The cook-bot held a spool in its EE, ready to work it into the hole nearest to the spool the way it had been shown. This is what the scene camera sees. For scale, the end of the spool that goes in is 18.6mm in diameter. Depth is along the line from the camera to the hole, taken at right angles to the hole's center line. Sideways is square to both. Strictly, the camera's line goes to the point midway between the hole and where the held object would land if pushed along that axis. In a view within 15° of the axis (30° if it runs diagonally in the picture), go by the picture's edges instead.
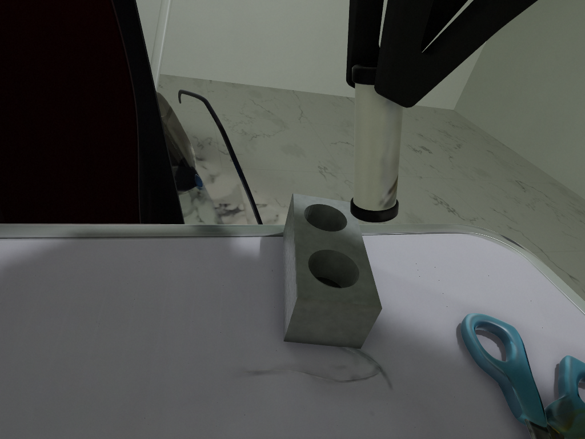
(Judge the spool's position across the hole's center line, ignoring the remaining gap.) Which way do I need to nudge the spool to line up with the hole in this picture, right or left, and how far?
Left, 6.8 mm
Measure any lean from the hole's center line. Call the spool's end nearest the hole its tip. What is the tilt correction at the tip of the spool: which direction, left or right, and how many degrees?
Left, 16.6°
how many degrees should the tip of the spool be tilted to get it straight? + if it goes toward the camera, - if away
-2.0°
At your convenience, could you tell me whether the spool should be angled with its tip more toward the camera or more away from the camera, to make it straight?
Away
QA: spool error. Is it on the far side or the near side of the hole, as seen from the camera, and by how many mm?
Far side, 8.6 mm
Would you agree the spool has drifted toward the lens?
No
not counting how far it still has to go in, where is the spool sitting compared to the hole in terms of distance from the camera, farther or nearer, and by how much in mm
farther, 8.6 mm
